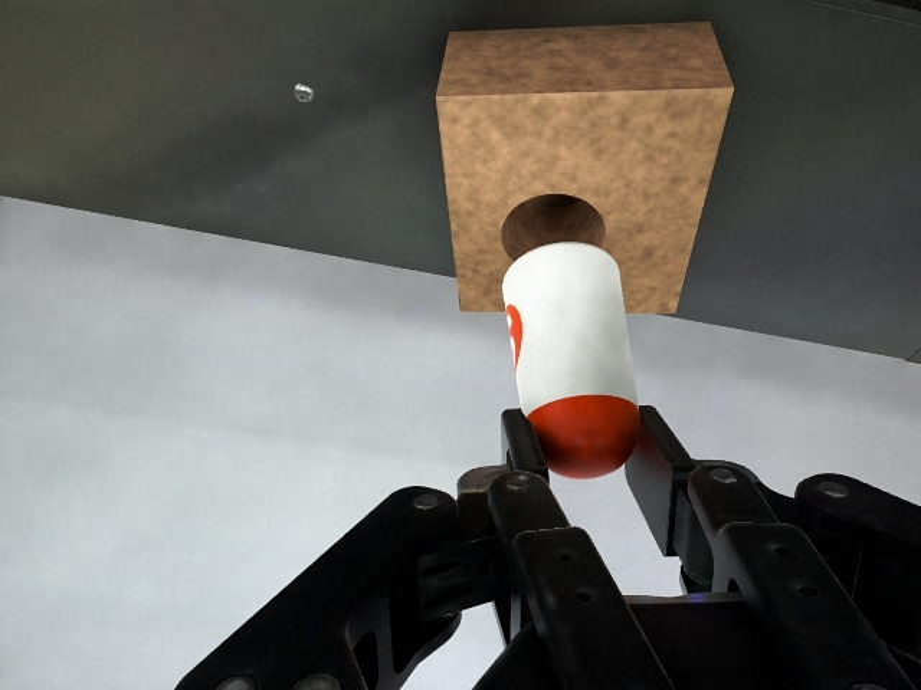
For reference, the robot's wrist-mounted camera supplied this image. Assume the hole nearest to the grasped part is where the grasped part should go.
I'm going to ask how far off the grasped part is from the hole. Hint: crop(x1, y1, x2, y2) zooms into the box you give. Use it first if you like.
crop(240, 20, 810, 590)
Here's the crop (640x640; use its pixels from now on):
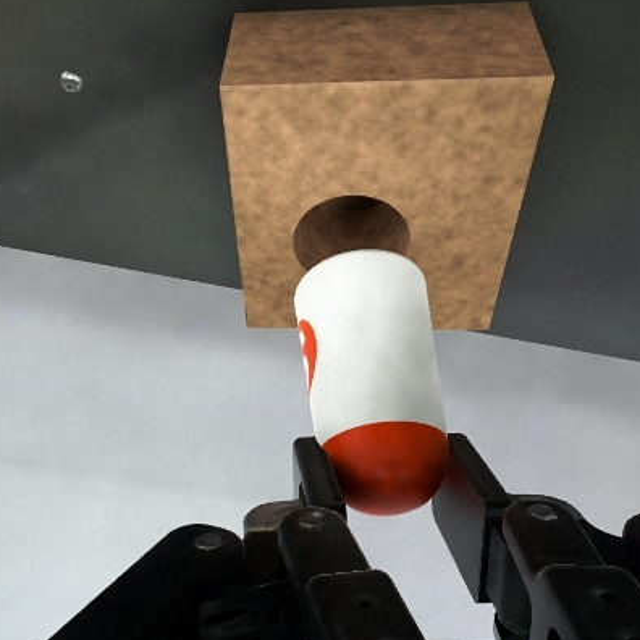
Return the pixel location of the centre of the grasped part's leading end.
(358, 286)
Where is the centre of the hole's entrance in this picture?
(350, 243)
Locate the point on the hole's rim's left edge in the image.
(292, 245)
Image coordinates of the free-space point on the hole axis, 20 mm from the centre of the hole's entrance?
(351, 290)
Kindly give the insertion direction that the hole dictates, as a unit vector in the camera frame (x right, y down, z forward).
[0.09, -0.77, 0.64]
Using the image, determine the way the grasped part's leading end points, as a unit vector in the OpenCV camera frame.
[-0.04, -0.85, 0.52]
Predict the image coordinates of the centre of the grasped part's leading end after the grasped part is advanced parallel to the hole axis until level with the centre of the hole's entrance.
(356, 217)
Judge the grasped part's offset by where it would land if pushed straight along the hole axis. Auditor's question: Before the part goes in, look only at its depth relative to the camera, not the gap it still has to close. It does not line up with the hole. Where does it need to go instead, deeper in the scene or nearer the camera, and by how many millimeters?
Deeper in the scene, 9.5 mm
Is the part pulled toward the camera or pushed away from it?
pulled
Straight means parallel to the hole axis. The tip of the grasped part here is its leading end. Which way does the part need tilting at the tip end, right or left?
Right
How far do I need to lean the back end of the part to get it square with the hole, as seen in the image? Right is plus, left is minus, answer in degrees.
-6°
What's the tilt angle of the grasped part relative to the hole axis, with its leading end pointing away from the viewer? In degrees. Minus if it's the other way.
-9
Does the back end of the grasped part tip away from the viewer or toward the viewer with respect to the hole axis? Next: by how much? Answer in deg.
9° away
